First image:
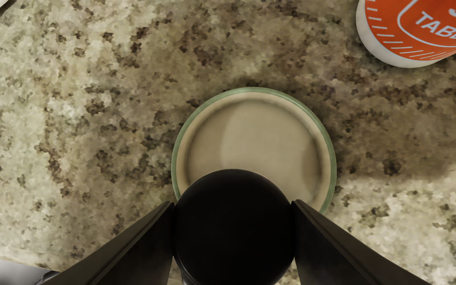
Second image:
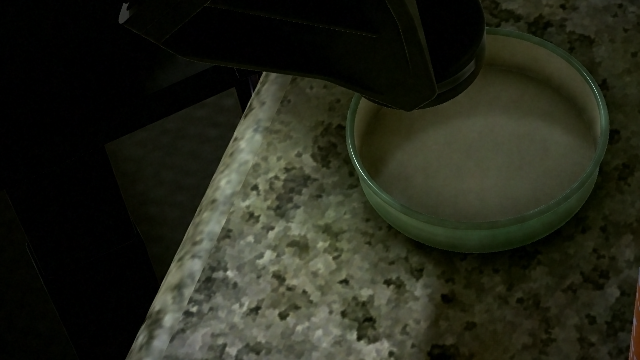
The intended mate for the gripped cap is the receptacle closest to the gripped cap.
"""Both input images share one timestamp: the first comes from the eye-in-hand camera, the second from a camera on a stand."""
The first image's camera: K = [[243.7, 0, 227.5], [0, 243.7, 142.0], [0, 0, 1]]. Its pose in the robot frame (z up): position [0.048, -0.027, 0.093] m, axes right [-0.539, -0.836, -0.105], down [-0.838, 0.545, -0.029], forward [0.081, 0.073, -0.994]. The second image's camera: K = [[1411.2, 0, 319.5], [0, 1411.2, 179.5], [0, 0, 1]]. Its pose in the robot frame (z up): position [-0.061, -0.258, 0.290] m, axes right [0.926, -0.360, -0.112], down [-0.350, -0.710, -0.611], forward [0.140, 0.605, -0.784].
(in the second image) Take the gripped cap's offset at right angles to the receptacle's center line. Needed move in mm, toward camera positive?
9 mm

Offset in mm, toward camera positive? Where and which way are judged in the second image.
-9 mm

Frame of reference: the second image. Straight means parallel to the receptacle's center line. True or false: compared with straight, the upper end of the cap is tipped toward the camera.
True

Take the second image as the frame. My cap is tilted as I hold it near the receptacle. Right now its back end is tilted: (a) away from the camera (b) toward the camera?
b
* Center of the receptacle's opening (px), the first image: (250, 168)
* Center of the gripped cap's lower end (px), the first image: (233, 221)
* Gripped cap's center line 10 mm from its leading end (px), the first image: (233, 231)
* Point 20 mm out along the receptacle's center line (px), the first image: (250, 173)
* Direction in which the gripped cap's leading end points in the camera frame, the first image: [0.04, 0.03, 1.00]
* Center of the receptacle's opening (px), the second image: (475, 120)
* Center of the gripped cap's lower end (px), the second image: (412, 53)
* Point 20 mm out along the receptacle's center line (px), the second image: (474, 73)
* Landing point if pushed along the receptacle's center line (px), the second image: (416, 99)
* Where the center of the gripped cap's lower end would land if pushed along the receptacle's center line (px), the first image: (237, 208)

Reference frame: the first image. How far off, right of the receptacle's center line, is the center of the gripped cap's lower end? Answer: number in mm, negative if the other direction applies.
-6
